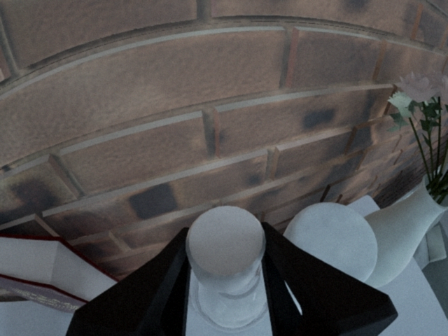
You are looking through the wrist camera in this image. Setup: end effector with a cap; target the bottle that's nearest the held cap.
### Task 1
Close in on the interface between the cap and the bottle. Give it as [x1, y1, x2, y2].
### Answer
[170, 200, 290, 320]
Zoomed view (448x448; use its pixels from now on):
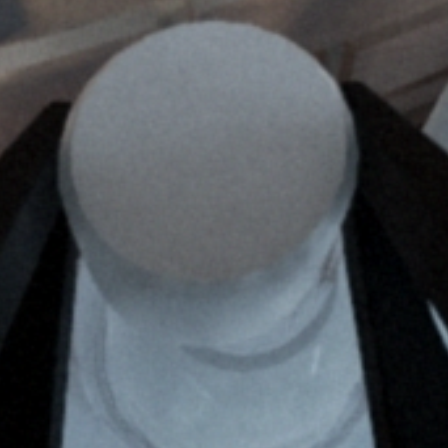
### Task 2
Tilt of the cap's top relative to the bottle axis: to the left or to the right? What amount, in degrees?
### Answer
Right, 1°
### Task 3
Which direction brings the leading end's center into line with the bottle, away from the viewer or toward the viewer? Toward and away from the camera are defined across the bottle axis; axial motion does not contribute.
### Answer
Away
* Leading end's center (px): x=206, y=223
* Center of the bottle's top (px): x=250, y=237
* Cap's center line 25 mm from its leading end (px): x=208, y=159
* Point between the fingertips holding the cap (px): x=206, y=128
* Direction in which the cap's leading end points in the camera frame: [0.00, 0.67, 0.74]
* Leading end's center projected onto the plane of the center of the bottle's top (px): x=207, y=261
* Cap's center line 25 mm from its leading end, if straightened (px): x=204, y=157
